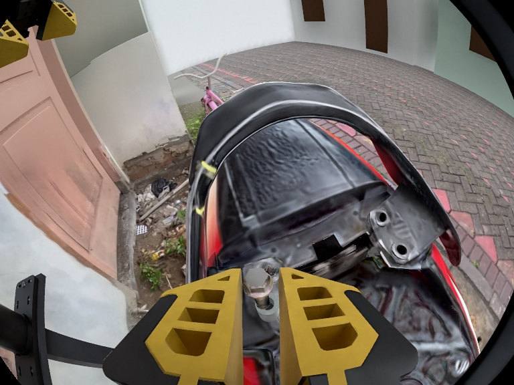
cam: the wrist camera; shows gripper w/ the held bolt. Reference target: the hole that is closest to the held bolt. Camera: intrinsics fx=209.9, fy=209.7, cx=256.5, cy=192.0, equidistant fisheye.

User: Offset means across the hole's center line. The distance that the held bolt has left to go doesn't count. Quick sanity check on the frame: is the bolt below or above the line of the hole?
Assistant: Below
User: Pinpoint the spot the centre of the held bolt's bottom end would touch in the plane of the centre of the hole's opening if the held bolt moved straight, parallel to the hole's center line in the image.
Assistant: (265, 311)
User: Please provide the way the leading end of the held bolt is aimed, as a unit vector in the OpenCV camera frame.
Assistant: [0.12, 0.81, 0.58]
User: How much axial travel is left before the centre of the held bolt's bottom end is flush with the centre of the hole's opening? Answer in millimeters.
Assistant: Unclear when looking along the axis: roughly 16 to 30 mm. A look from the side would settle it.
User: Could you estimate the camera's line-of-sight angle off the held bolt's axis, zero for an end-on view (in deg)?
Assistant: 24.5°
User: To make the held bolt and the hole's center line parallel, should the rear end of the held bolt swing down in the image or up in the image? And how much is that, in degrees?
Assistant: Down, 11.5°
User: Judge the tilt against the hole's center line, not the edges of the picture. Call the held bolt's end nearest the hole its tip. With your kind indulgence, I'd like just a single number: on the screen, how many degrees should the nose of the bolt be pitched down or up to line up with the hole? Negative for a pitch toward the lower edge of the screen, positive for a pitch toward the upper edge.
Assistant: +11.5°
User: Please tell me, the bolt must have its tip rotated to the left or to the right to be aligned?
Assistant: To the left.
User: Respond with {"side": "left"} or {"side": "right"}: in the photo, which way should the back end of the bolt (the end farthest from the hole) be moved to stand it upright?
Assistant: {"side": "right"}
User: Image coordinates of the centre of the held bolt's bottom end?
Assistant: (263, 304)
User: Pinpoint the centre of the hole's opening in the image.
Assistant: (267, 303)
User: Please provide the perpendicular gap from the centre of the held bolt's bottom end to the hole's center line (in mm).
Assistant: 5.1 mm
